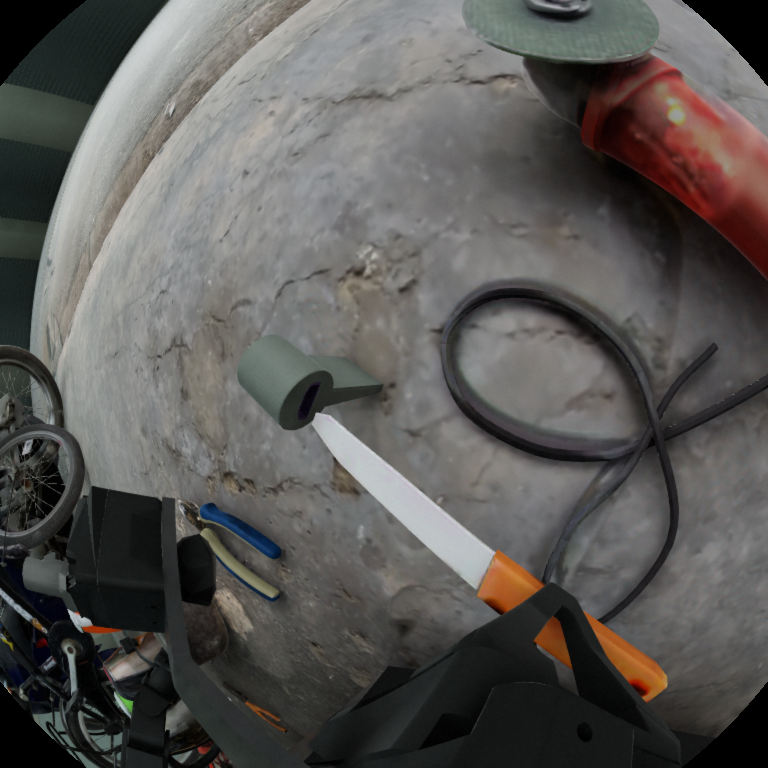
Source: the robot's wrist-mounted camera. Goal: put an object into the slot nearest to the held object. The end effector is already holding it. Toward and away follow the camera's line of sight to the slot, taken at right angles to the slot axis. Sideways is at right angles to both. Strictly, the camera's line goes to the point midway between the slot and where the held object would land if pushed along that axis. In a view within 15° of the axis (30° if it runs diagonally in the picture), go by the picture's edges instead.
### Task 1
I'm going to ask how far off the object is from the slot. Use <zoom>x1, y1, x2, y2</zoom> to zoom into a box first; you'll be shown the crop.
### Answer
<zoom>260, 370, 400, 510</zoom>
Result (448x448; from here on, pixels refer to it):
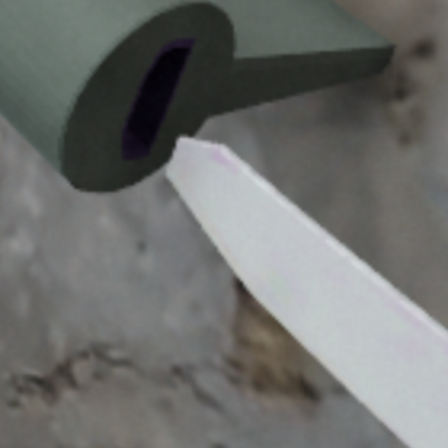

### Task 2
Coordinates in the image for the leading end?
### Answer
(174, 154)

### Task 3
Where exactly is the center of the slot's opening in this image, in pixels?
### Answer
(153, 101)

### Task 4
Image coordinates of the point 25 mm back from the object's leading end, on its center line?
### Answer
(282, 258)

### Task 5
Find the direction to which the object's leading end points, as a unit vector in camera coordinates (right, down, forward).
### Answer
[-0.70, -0.53, 0.48]

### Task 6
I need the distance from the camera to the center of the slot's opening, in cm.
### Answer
16.6 cm

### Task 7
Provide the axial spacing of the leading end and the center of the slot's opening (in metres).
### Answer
0.009

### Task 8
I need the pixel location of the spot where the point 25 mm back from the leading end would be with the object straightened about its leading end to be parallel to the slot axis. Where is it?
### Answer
(293, 256)

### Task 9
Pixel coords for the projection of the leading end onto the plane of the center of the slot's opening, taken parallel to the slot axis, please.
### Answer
(136, 121)

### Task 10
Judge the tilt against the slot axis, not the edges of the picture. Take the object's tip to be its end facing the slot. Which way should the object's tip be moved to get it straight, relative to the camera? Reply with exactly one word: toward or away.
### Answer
toward

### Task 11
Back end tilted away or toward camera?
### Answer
toward

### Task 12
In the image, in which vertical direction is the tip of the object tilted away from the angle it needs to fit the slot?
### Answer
Up

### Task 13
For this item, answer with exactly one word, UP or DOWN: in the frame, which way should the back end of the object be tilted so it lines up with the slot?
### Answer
UP
